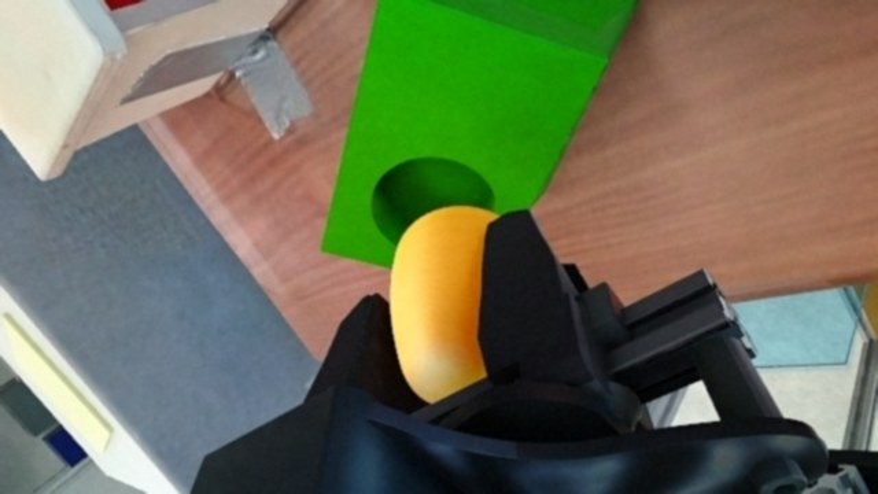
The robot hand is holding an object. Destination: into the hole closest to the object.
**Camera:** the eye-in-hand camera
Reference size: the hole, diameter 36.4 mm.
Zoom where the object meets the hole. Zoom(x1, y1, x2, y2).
zoom(180, 20, 640, 480)
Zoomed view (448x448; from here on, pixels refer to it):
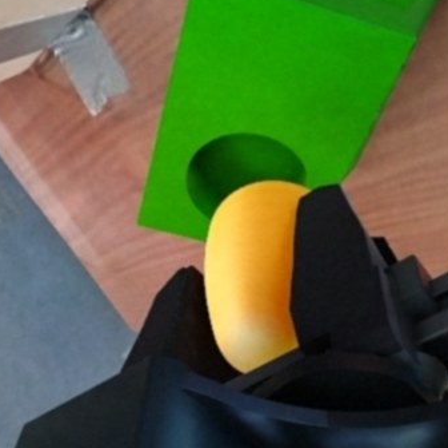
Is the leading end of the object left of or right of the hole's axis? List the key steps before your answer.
Leading end at (276, 240), hole at (246, 184)
Gap along the axis ≈ 27.6 mm
Pushed straight in, it lands at (277, 175)
Its miss has a component of 30.6 px right
Scale that way ≈ 3.39 px/mm
Offset = 30.6 / 3.39 = 9.0 mm
=> Right
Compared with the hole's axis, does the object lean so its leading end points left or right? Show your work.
Leading end at (276, 240)
30 mm back along its center line: (264, 313)
If it were straight, that would be at (275, 336)
The difference has a component of 12.0 px left
At about 4.68 px/mm, that's 12.0 / 4.68 = 2.6 mm
Its rear end leans asin(2.6 / 30) = 5° that way, so its leading end points right
=> Right
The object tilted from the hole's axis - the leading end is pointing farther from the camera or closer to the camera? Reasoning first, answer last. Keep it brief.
If it were straight, the object would be seen about 44° from end-on
It's seen about 31° from end-on
Its rear end leans 44 - 31 = 13° closer to the camera, so its leading end points farther from the camera
=> Farther
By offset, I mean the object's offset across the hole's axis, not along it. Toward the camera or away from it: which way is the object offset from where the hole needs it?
Toward
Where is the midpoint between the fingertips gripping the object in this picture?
(267, 256)
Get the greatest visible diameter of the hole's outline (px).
122
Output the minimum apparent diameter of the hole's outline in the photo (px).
97
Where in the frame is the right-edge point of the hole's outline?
(308, 187)
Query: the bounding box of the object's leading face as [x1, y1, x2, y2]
[210, 179, 345, 296]
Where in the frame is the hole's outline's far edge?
(245, 230)
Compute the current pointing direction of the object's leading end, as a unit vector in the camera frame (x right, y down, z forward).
[0.12, -0.48, 0.87]
